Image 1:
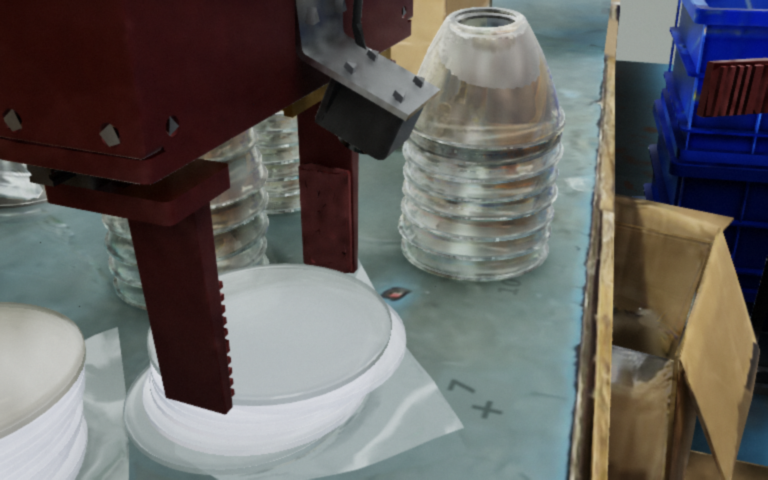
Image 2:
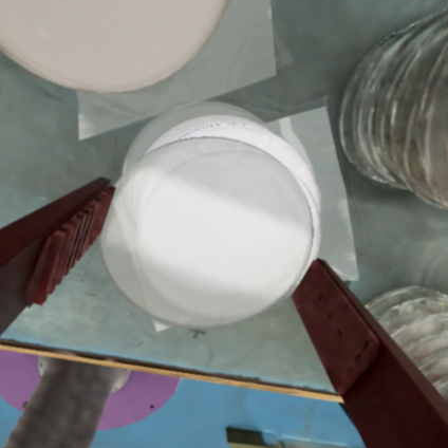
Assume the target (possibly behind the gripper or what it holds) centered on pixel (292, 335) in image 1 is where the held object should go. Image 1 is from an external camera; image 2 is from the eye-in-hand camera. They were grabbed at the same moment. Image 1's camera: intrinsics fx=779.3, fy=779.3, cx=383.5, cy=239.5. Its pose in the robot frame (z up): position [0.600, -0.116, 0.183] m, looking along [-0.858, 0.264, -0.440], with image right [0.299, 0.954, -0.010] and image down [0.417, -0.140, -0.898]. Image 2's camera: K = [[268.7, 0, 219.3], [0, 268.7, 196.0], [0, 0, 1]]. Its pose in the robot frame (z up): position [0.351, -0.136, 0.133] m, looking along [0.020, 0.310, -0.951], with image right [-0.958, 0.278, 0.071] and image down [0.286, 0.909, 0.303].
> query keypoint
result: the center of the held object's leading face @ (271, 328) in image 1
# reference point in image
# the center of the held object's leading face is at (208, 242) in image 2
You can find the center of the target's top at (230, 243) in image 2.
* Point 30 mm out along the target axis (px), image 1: (287, 264)
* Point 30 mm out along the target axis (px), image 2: (239, 283)
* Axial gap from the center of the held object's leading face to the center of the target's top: 9.9 mm
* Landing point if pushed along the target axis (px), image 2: (207, 232)
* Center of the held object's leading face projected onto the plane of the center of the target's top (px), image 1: (273, 351)
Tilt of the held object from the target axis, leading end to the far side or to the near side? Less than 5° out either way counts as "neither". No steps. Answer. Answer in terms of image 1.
neither
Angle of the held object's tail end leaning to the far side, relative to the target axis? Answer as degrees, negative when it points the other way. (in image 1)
-1
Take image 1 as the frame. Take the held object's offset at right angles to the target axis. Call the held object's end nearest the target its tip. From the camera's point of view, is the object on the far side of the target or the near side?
The near side
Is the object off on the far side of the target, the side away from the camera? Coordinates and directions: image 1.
No
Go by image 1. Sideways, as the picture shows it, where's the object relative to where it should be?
Too far left
